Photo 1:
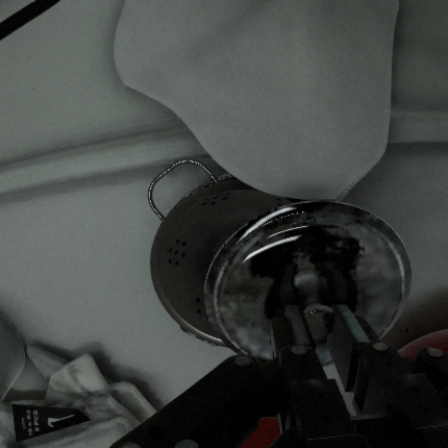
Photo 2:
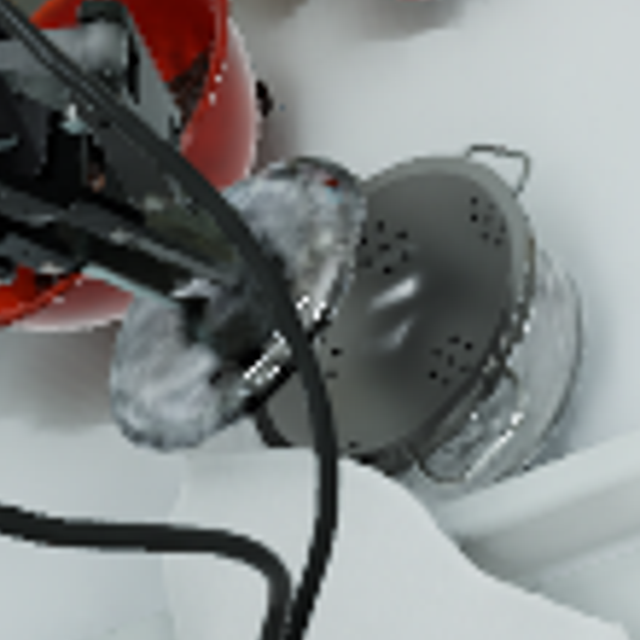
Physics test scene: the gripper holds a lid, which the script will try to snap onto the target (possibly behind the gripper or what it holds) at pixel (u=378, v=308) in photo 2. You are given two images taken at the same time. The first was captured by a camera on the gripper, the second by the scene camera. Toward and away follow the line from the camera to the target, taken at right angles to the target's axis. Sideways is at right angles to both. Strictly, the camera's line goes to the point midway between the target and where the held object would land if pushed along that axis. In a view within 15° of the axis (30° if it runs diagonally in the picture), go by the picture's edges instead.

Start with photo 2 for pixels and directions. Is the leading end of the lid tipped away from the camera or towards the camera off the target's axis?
Towards
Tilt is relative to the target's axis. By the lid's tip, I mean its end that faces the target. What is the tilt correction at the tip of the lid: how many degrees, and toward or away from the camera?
6° away from the camera
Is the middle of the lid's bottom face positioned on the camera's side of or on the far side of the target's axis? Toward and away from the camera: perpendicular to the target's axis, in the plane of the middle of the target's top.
Far side
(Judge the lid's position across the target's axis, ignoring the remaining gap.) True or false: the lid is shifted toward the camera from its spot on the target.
False
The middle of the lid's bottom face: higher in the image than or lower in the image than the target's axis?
Lower
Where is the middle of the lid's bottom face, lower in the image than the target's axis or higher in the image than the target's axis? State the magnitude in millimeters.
Lower, 22 mm
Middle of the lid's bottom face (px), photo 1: [311, 298]
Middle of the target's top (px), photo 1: [244, 274]
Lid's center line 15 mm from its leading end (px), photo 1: [316, 319]
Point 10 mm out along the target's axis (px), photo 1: [244, 283]
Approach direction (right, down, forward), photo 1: [0.03, -0.45, 0.89]
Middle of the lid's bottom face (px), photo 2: [233, 301]
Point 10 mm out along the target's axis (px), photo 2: [355, 291]
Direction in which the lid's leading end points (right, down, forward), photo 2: [0.59, 0.54, 0.61]
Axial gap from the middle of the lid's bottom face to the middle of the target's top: 26 mm
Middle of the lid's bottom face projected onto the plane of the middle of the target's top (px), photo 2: [294, 343]
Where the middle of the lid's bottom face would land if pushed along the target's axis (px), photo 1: [304, 271]
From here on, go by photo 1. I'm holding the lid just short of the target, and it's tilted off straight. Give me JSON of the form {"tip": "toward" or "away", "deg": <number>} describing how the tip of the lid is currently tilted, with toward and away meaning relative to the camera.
{"tip": "toward", "deg": 6}
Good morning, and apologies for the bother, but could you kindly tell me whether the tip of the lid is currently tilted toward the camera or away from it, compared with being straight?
Toward
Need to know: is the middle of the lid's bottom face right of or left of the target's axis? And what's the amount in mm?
Right, 31 mm
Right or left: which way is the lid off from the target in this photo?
It's off to the right.
